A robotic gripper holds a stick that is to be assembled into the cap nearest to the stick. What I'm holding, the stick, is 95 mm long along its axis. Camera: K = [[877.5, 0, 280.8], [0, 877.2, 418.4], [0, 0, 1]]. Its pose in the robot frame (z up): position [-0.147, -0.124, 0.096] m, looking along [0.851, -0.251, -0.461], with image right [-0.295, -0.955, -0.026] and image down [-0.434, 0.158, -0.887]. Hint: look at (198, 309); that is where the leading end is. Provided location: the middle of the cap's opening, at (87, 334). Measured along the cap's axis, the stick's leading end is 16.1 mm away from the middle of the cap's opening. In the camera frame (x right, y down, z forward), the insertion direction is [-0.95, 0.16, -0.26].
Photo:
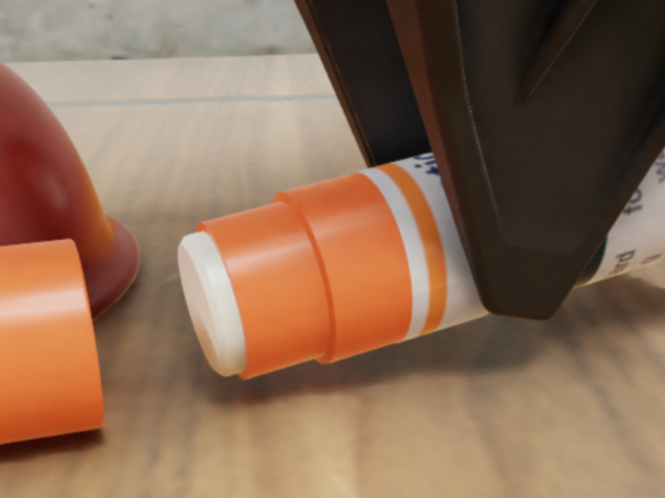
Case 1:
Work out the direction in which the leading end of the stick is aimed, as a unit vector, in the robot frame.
[-0.03, 0.99, -0.14]
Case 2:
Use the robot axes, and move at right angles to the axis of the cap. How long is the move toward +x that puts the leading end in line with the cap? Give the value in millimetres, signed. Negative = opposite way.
-1.6
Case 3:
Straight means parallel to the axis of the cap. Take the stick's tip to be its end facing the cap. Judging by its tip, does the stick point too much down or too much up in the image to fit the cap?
down
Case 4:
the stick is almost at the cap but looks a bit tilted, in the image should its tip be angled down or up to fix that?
its tip should be angled up.
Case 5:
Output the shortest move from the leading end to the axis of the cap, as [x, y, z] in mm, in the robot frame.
[-1.6, 0.0, -0.9]
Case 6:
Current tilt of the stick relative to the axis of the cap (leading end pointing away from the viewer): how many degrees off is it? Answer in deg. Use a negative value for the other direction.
2
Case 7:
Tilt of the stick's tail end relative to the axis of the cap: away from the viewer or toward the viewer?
Toward
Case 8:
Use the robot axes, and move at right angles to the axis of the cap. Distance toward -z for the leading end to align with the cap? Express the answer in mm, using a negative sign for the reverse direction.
0.9
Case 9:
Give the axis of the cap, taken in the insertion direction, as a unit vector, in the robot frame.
[-0.01, 1.00, 0.00]
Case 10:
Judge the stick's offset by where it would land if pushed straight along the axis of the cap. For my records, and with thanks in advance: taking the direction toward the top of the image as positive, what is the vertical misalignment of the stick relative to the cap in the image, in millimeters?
+1.4 mm
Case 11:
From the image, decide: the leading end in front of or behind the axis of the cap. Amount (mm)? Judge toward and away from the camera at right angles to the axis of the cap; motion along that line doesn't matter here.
Hard to tell from this view: probably between 1.0 mm in front and 10.0 mm behind. A closer look or another angle would help.
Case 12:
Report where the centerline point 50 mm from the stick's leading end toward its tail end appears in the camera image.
(504, 222)
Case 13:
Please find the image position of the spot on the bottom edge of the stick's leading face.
(218, 378)
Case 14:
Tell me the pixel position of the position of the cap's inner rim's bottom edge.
(100, 419)
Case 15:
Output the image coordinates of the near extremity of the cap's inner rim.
(93, 334)
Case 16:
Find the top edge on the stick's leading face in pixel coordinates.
(177, 237)
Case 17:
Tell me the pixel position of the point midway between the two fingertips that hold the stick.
(469, 277)
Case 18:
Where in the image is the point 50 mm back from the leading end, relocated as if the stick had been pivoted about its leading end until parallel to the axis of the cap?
(506, 268)
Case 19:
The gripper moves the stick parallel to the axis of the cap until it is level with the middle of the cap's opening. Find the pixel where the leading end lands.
(85, 324)
